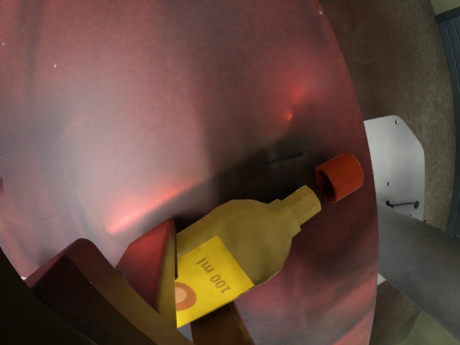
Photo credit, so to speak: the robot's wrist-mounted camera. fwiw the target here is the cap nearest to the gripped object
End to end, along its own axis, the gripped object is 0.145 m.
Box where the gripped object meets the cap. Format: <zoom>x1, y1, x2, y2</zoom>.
<zoom>190, 100, 380, 290</zoom>
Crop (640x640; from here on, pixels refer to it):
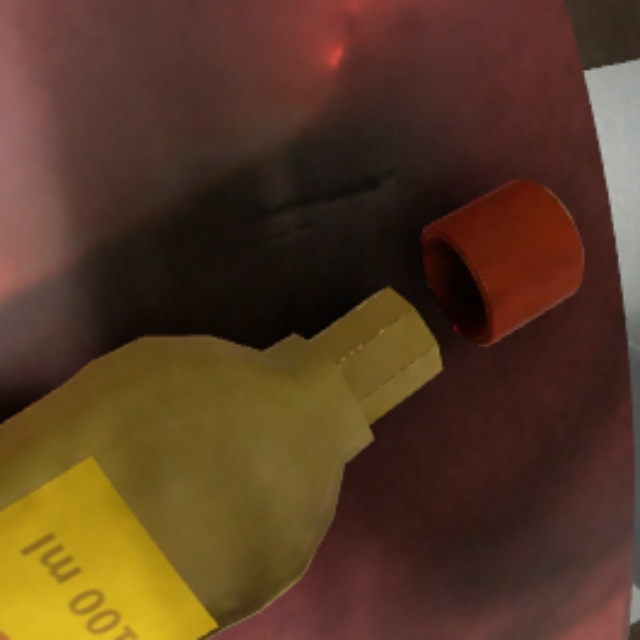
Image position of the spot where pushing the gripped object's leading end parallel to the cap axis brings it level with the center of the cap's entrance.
(456, 303)
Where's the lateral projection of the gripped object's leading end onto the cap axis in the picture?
(406, 314)
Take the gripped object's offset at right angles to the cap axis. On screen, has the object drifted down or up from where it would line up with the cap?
Down
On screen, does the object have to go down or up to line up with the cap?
Up
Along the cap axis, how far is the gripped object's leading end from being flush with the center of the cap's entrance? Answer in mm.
8.7 mm
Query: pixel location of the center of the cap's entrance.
(453, 288)
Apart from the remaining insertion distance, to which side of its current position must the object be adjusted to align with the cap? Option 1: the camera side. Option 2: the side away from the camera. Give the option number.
1
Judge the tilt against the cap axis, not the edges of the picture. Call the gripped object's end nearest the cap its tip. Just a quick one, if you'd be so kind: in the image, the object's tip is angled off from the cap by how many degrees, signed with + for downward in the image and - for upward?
-7.8°
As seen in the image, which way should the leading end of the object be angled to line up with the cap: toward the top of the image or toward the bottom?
bottom
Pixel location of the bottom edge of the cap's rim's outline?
(479, 339)
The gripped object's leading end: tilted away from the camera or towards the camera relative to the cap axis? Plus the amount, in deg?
Away, 0.8°
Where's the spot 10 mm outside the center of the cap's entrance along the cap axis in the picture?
(398, 318)
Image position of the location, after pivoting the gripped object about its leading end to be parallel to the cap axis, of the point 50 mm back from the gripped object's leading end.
(105, 481)
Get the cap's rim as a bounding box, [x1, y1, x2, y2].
[422, 236, 487, 339]
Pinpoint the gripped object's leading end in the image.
(409, 330)
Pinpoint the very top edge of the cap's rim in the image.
(426, 237)
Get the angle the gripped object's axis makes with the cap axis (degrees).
7.8°
